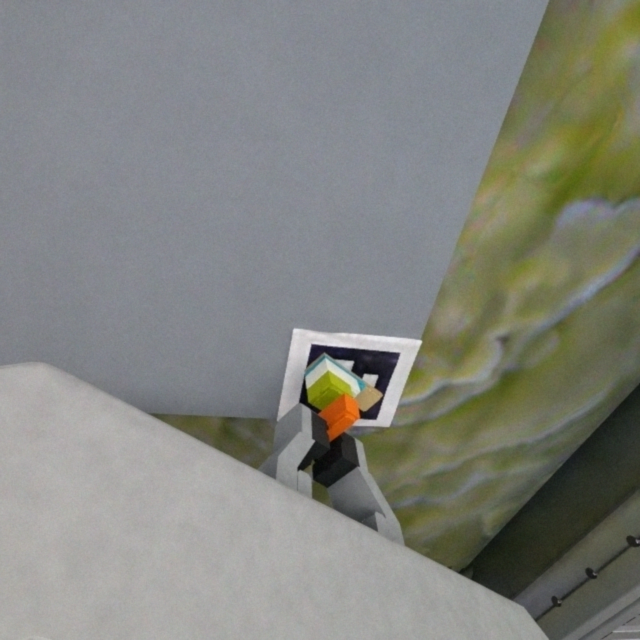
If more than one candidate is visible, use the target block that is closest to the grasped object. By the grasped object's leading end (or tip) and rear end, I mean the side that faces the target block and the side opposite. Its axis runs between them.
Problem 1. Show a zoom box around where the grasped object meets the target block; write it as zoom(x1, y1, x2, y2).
zoom(290, 370, 390, 470)
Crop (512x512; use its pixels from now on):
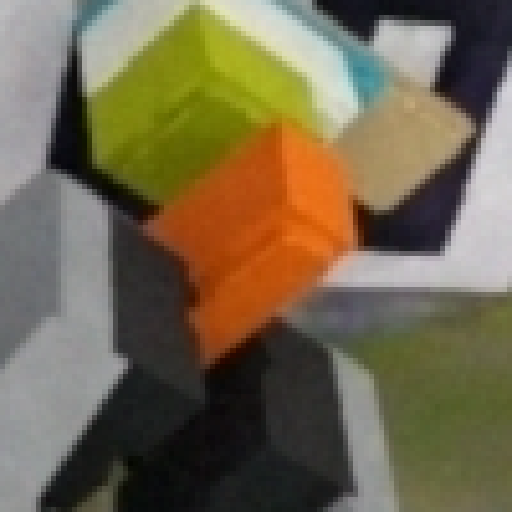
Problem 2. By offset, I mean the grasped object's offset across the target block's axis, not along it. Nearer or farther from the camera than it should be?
nearer
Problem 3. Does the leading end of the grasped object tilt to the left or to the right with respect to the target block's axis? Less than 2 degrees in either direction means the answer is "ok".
right
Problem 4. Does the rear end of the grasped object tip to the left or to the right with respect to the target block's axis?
left
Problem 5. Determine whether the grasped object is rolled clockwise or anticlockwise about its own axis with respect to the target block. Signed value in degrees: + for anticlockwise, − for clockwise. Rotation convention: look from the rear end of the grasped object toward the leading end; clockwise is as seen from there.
1
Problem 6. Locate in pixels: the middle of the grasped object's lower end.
[184, 240]
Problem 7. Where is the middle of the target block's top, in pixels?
[214, 168]
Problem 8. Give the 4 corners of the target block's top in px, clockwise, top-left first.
[110, 179], [213, 87], [318, 157], [216, 244]
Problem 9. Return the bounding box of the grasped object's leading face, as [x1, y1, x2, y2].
[32, 115, 345, 353]
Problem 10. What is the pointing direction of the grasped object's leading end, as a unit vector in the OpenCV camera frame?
[-0.02, -0.51, 0.86]
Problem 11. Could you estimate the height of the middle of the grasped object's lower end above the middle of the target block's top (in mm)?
10.6 mm
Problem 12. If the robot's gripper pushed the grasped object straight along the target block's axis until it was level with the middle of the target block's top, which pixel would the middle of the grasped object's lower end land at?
[169, 155]
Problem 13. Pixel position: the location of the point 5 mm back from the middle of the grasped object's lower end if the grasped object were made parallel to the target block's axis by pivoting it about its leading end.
[192, 283]
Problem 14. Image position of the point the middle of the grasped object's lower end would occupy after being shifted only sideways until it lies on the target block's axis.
[232, 253]
